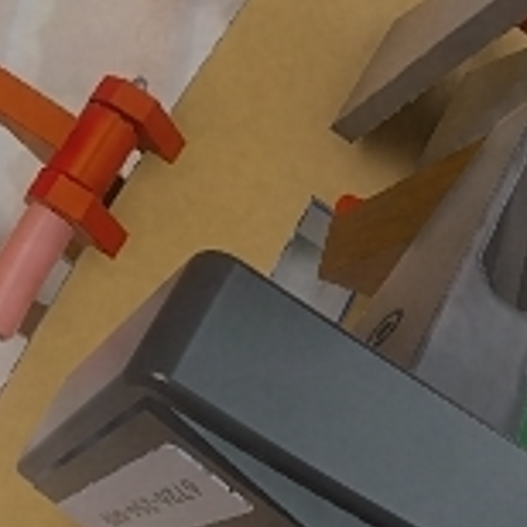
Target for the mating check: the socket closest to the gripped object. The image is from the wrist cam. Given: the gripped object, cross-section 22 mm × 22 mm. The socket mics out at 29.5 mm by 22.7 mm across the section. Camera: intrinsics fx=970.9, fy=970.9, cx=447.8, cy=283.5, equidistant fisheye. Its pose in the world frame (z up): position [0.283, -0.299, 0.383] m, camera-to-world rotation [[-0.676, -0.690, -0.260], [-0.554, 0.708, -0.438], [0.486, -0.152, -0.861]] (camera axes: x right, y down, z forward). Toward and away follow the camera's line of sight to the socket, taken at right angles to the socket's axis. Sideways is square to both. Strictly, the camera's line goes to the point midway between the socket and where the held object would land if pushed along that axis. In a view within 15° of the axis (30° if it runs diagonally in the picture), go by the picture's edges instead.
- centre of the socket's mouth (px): (324, 267)
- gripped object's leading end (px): (362, 251)
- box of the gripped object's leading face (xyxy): [314, 197, 408, 305]
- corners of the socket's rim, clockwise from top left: (314, 196), (383, 243), (335, 338), (260, 292)
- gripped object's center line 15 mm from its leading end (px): (389, 239)
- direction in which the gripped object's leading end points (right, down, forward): [-0.50, 0.16, 0.85]
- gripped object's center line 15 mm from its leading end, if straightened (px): (388, 240)
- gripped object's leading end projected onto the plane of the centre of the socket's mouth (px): (323, 269)
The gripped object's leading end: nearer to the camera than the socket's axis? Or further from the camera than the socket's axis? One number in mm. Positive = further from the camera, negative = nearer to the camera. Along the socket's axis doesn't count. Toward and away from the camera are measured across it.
-0.5
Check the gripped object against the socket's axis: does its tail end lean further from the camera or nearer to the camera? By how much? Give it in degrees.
1 degree further
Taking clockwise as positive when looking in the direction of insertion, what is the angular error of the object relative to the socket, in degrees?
-14°
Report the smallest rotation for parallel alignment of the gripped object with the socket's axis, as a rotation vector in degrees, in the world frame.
[-1, 1, 0]
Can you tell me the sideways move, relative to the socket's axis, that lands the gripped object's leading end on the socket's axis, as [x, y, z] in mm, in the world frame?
[0.1, -0.6, 0.0]
